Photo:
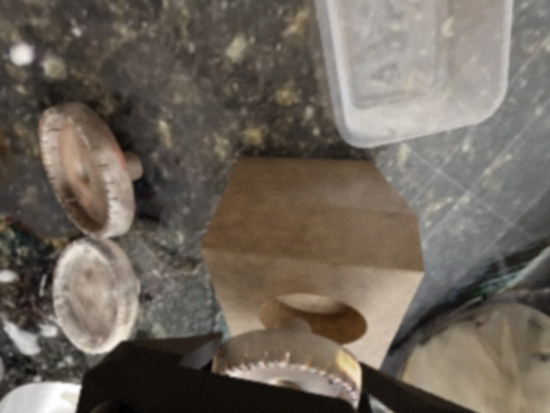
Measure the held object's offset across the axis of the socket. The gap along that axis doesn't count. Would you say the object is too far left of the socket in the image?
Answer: Yes
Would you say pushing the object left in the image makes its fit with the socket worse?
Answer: Yes
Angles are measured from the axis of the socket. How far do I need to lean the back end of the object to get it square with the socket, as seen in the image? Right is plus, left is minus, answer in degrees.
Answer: -3°
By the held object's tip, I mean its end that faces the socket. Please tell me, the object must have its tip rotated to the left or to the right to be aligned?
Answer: To the right.
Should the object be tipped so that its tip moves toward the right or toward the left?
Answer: Its tip should move toward the right.
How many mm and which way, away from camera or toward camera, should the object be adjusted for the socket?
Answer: 4.5 mm away from the camera.
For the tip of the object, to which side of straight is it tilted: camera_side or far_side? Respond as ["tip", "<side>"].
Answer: ["tip", "far_side"]
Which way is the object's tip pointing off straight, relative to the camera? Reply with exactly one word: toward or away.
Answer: away
